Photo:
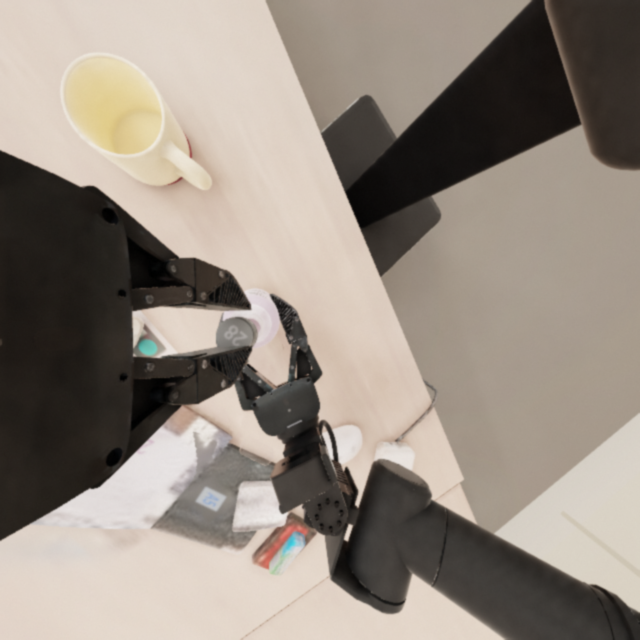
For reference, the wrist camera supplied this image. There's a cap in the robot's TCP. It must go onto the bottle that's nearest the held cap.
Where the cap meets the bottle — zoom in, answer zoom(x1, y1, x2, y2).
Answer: zoom(210, 280, 310, 380)
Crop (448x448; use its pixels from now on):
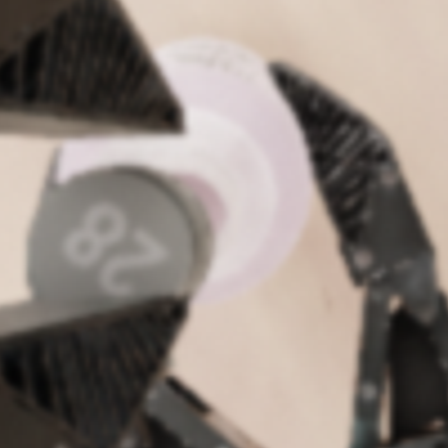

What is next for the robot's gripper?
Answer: Tilt the cap's tail end 7° to the right and 12° toward the bottom of the picture, pivoting on its leading end. Shift the cap 6.6 mm to the right and 1.1 mm toward the bottom of the picture. Then push it straight on.

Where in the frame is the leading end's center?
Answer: [133, 244]

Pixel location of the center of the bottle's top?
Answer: [177, 221]

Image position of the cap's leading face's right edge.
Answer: [215, 240]

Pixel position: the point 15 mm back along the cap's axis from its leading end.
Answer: [113, 248]

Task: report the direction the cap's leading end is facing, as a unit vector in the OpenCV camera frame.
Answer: [-0.10, 0.02, 0.99]

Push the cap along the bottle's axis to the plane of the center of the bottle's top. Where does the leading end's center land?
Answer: [144, 218]
